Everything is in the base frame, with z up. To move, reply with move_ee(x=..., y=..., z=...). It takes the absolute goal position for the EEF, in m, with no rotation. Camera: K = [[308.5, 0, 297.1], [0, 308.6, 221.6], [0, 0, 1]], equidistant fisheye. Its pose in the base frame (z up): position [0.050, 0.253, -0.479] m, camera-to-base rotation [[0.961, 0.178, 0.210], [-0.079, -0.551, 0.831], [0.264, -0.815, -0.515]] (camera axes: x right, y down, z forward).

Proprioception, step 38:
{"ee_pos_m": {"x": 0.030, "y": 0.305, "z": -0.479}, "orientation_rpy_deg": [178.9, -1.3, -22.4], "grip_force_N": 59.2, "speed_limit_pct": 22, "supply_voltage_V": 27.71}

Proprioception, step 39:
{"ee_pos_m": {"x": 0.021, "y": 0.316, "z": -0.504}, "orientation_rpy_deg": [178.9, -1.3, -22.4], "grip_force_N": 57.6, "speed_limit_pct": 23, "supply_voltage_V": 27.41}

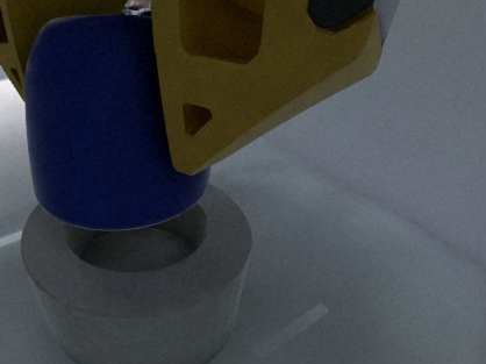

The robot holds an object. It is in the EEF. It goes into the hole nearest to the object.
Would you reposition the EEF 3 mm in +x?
move_ee(x=0.024, y=0.316, z=-0.504)
